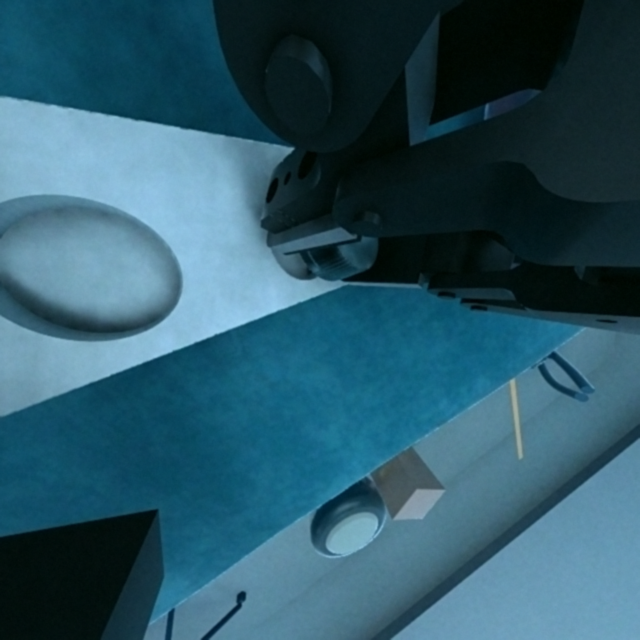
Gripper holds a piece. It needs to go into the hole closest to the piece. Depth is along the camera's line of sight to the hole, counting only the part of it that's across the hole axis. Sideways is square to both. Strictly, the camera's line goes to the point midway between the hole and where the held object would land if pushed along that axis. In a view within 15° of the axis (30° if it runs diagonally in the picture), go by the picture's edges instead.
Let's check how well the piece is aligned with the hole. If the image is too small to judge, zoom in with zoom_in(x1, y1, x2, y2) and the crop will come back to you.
zoom_in(230, 180, 390, 340)
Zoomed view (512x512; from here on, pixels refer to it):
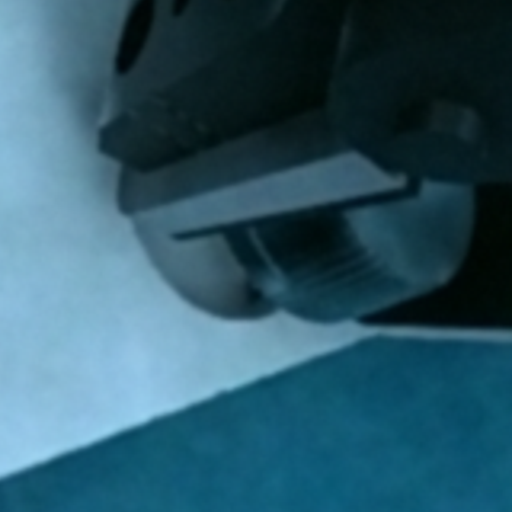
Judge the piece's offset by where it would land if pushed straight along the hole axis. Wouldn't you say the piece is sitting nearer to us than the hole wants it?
No
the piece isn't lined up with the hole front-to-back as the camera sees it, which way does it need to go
forward, toward the camera
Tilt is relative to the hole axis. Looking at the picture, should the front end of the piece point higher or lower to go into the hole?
higher
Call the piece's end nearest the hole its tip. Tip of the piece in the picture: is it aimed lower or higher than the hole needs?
lower
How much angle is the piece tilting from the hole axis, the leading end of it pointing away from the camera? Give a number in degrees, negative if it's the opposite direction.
-9
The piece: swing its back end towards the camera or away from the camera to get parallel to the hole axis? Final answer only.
Towards
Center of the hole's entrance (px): [240, 193]
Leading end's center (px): [303, 203]
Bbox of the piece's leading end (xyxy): [202, 73, 380, 326]
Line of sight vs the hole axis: 37°
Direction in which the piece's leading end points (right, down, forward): [-0.69, 0.09, 0.72]
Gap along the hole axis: 6.3 mm
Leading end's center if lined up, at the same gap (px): [270, 185]
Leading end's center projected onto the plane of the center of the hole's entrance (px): [273, 210]
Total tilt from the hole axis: 14°
